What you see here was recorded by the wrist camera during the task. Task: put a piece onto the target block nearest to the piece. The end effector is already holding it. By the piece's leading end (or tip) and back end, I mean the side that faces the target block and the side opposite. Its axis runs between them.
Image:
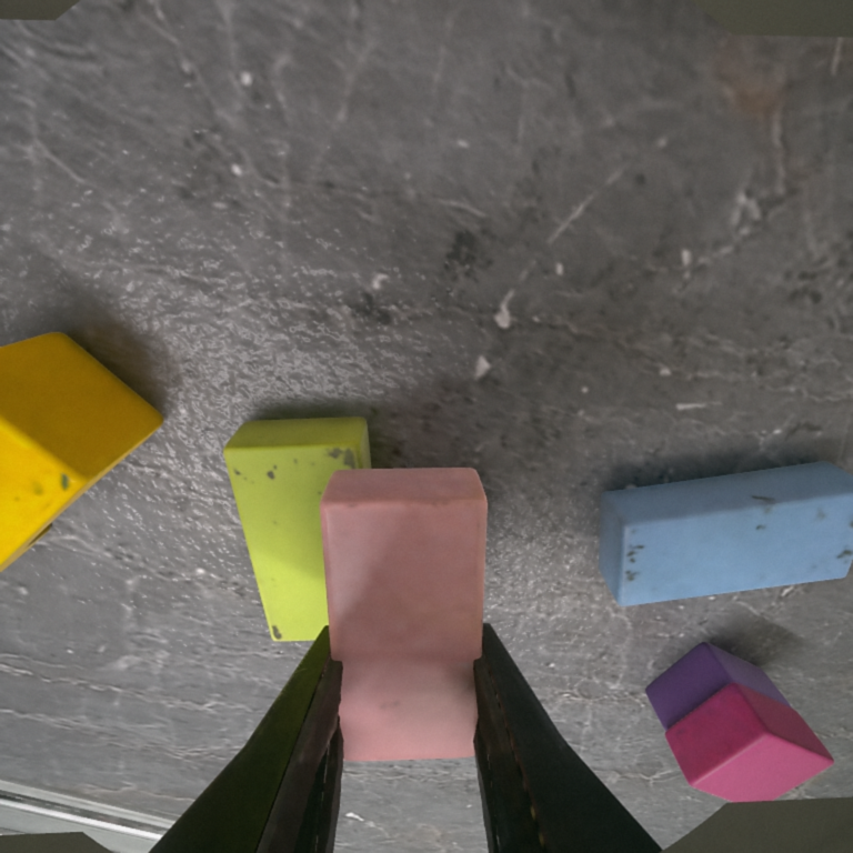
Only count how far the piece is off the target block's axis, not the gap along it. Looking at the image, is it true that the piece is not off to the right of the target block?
No
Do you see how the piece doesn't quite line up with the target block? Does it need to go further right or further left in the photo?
It needs to go further left.
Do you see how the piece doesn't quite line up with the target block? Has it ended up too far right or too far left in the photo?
It's ended up too far right.
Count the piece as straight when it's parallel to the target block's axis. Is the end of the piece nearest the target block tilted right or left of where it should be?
right
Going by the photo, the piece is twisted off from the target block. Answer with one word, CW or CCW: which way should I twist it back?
CCW
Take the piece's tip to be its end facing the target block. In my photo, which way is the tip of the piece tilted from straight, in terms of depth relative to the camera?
Away from the camera
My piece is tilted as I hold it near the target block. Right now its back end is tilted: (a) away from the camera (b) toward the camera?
b
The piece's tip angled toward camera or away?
away
